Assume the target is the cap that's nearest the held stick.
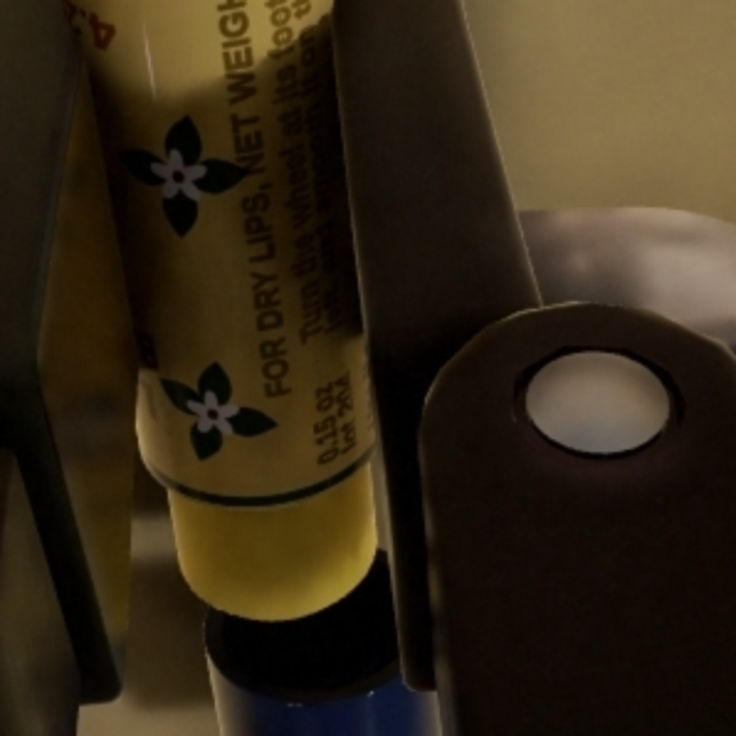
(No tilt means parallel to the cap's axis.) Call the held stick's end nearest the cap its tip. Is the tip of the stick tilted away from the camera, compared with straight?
Yes
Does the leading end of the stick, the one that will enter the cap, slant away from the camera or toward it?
away
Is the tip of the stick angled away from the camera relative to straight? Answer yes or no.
yes
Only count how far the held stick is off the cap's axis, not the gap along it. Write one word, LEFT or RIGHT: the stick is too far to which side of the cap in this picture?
LEFT
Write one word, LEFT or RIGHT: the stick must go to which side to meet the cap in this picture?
RIGHT
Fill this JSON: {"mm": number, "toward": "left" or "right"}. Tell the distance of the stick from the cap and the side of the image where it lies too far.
{"mm": 2, "toward": "left"}
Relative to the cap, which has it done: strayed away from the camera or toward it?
away
